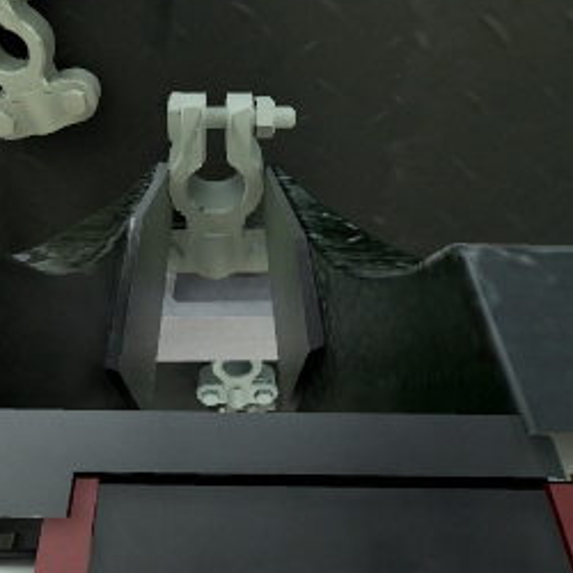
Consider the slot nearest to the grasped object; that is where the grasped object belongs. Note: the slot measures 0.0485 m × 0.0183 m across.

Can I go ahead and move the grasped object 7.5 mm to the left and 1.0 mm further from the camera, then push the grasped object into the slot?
No. That move goes the wrong way. Swing the grasped object's rear end 13° nearer to the camera, pivoting on its leading end. Shift the grasped object 7.5 mm to the right and 1.0 mm further from the camera. Then guide it straight in.
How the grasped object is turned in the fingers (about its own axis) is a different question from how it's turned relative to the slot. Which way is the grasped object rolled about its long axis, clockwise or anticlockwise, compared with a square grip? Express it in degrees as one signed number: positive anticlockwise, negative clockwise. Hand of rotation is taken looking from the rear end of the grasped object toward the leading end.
1
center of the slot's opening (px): [236, 277]
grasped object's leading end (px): [214, 260]
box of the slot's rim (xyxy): [166, 253, 308, 302]
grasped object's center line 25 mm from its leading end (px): [215, 203]
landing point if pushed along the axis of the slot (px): [215, 279]
